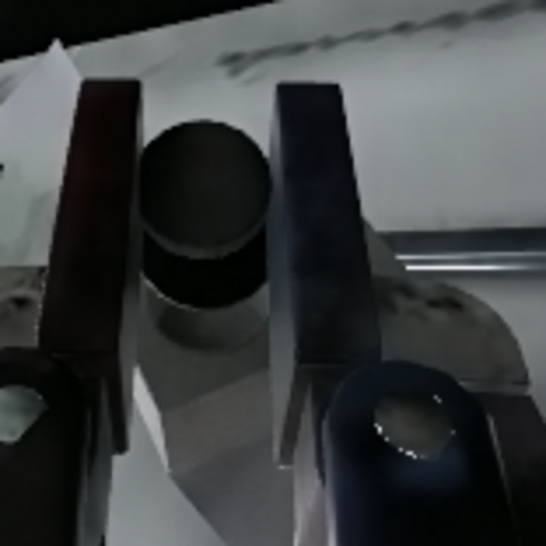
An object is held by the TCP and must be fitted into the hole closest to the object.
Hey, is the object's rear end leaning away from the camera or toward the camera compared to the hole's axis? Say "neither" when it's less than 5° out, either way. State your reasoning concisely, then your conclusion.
Leading end at (206,243)
20 mm back along its center line: (201,186)
If it were straight, that would be at (200,140)
The difference has a component of 39.7 px toward the camera
At about 6.13 px/mm, that's 39.7 / 6.13 = 6.5 mm
Its rear end leans asin(6.5 / 20) = 19° that way, so its leading end points away from the camera
Answer: Toward
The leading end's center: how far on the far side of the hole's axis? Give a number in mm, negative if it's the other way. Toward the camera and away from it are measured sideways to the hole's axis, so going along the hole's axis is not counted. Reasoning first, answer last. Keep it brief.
Leading end at (206,243), hole at (207,297)
Gap along the axis ≈ 28.9 mm
Pushed straight in, it lands at (212,349)
Its miss has a component of 52.7 px toward the camera
Scale that way ≈ 5.02 px/mm
Offset = 52.7 / 5.02 = 10.5 mm
Answer: -10.5
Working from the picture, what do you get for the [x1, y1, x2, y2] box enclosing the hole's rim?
[146, 248, 269, 351]
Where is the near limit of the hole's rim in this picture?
(210,351)
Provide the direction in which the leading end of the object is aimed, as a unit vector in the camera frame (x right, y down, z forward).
[0.12, 0.39, 0.91]
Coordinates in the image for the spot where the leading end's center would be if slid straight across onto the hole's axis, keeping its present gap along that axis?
(200,187)
